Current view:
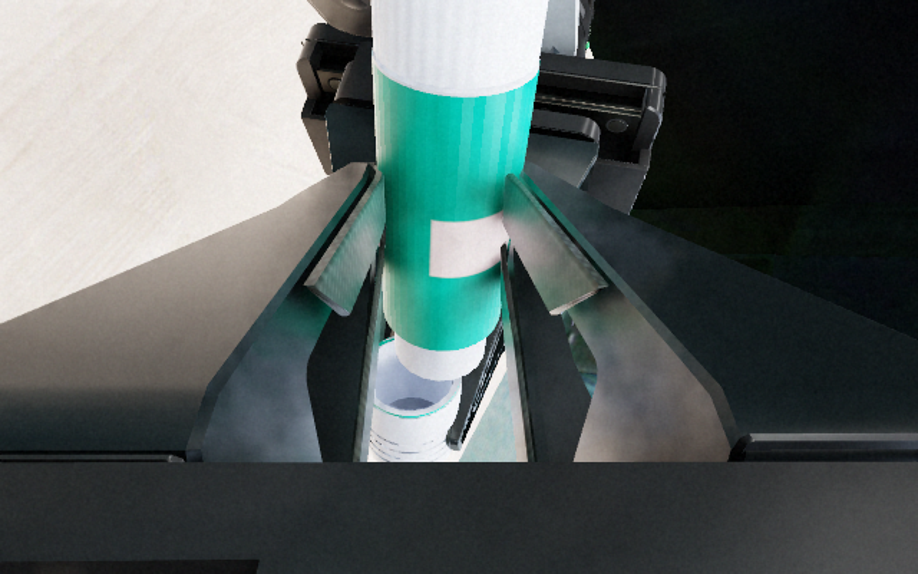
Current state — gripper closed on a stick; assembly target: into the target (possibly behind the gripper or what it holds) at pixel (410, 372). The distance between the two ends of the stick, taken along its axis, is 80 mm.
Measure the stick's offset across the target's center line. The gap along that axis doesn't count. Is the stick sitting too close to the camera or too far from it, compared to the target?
Too close
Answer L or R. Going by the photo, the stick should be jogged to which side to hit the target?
L
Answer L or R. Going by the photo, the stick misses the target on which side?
R
